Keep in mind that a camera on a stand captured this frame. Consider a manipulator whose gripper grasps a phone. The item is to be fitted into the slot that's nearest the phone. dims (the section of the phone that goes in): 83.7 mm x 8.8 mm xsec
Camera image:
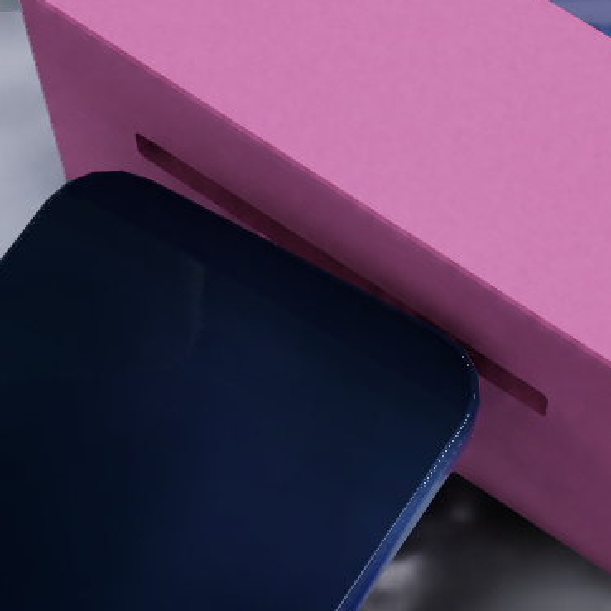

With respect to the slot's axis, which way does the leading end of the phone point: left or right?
left
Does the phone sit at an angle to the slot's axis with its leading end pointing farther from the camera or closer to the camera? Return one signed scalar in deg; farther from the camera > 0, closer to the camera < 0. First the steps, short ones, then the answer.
If it were straight, the phone would be seen about 73° from end-on
It's seen about 66° from end-on
Its back end leans 73 - 66 = 7° closer to the camera, so its leading end points farther from the camera
Answer: +7
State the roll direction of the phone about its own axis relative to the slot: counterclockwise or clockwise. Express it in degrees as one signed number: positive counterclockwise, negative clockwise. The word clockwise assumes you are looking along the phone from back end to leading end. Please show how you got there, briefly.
Across its leading end, its midline runs from (123, 172) to (471, 355)
Matched to the slot, that would run from (123, 165) to (470, 361)
So it's rolled about 4° counterclockwise
Answer: +4
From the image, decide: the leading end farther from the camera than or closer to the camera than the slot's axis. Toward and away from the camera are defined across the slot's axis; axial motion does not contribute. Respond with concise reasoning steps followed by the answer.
Leading end at (293, 261), slot at (336, 271)
Gap along the axis ≈ 4.6 mm
Pushed straight in, it lands at (309, 241)
Its miss has a component of 7.4 px closer to the camera
Scale that way ≈ 1.76 px/mm
Offset = 7.4 / 1.76 = 4.2 mm
Answer: closer
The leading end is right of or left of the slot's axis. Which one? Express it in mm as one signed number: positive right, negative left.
-6.7
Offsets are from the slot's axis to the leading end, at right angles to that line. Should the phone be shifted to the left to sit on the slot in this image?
No
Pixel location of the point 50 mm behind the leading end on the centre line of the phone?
(129, 490)
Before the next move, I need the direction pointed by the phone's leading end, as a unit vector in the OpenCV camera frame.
[0.55, -0.74, 0.39]
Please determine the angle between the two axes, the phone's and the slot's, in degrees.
7 deg
